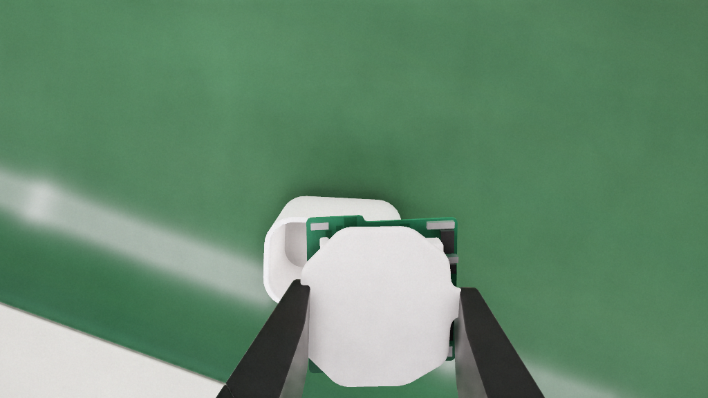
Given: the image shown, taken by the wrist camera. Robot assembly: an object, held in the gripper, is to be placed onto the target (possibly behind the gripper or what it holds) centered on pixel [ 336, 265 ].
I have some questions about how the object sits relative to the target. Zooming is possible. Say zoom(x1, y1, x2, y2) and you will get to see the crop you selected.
zoom(150, 38, 510, 398)
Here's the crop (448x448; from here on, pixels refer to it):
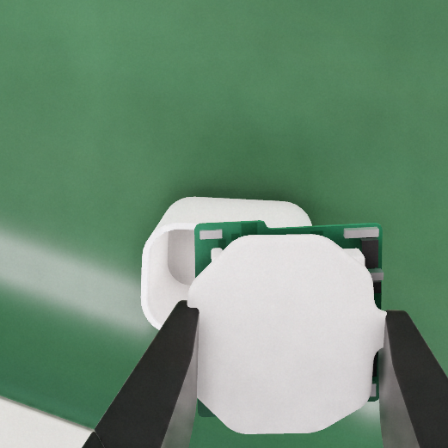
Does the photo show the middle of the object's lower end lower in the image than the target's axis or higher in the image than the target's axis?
higher
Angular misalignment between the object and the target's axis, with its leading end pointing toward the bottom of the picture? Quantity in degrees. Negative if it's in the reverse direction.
0
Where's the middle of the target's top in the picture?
[231, 282]
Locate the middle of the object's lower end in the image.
[288, 318]
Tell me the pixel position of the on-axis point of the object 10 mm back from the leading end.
[290, 334]
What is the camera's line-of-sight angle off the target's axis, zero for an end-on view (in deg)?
15°
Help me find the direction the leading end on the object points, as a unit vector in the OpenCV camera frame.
[0.01, -0.15, 0.99]
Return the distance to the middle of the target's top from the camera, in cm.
20.1 cm
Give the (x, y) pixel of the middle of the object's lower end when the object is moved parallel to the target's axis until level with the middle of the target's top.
[283, 274]
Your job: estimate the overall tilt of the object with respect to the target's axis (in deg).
0°
